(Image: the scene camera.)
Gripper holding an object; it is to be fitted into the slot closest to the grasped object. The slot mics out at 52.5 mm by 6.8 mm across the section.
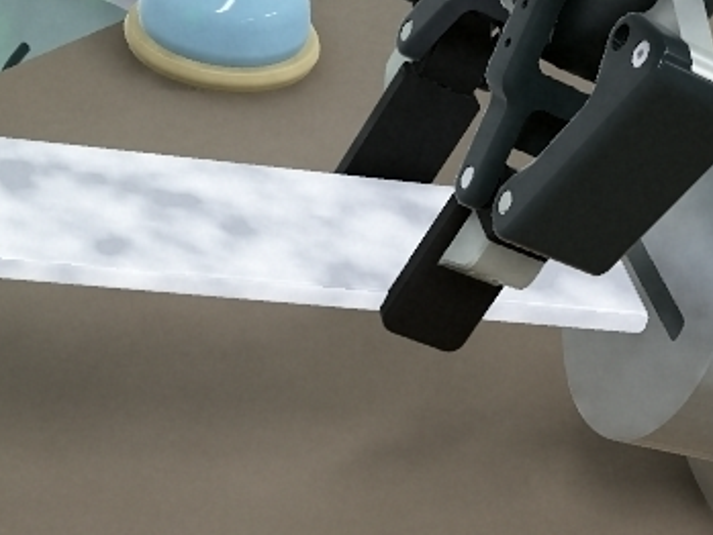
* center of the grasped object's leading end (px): [618, 265]
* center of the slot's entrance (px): [646, 272]
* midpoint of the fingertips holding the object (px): [382, 274]
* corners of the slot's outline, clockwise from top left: [622, 205], [686, 322], [673, 344], [610, 226]
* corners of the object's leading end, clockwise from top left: [593, 199], [652, 315], [644, 336], [586, 219]
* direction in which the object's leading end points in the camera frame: [0.92, 0.06, 0.38]
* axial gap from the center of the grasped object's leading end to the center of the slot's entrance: 8 mm
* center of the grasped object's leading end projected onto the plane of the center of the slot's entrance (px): [646, 273]
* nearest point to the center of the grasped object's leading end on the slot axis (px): [618, 265]
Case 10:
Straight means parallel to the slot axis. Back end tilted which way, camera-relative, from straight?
Away from the camera.
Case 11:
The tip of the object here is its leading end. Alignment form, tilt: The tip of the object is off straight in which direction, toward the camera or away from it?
The tip is off straight by 5° toward the camera.
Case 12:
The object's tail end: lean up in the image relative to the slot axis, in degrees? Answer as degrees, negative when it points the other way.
-8
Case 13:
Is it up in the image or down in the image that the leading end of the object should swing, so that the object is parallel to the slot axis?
down
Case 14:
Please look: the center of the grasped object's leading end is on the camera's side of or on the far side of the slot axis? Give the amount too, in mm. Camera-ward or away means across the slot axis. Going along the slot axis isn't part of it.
0 mm
